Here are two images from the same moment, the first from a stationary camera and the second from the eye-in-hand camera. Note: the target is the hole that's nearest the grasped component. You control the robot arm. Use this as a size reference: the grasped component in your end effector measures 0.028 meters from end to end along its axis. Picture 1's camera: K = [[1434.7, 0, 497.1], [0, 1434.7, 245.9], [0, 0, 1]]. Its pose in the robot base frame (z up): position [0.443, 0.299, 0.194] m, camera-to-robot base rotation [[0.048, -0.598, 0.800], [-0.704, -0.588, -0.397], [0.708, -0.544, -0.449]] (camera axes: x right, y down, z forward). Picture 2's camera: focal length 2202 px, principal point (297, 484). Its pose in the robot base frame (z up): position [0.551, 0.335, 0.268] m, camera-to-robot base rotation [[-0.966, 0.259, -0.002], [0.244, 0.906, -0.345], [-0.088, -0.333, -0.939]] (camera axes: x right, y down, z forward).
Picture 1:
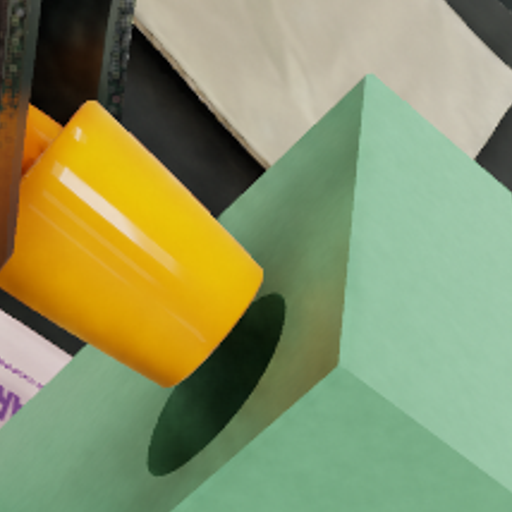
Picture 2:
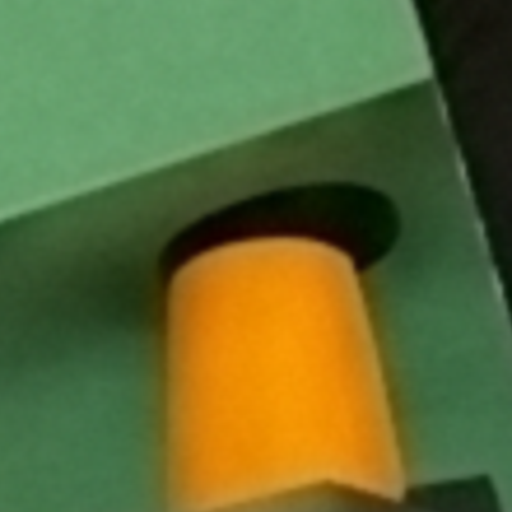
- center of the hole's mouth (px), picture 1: (216, 382)
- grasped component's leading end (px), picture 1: (215, 330)
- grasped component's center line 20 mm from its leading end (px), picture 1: (52, 197)
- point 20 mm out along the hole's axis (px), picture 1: (48, 264)
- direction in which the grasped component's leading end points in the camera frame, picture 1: [0.72, 0.64, 0.27]
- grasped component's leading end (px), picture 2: (261, 273)
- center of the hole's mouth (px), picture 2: (279, 249)
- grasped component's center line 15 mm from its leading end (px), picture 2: (281, 447)
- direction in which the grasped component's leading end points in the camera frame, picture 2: [-0.11, -0.95, 0.30]
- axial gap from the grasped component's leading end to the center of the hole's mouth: 3 mm
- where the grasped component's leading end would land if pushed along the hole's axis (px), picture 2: (251, 236)
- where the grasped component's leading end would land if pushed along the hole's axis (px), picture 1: (243, 349)

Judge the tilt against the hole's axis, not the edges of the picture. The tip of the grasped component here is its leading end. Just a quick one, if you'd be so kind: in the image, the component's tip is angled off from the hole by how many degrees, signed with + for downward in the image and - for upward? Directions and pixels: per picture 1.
+3.3°

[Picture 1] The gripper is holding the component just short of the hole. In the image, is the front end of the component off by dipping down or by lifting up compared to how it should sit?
down

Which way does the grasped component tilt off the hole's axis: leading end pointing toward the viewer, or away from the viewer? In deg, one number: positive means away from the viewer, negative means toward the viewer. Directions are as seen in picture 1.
-7.4

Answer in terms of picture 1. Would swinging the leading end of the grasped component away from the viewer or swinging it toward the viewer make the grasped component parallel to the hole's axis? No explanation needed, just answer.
away
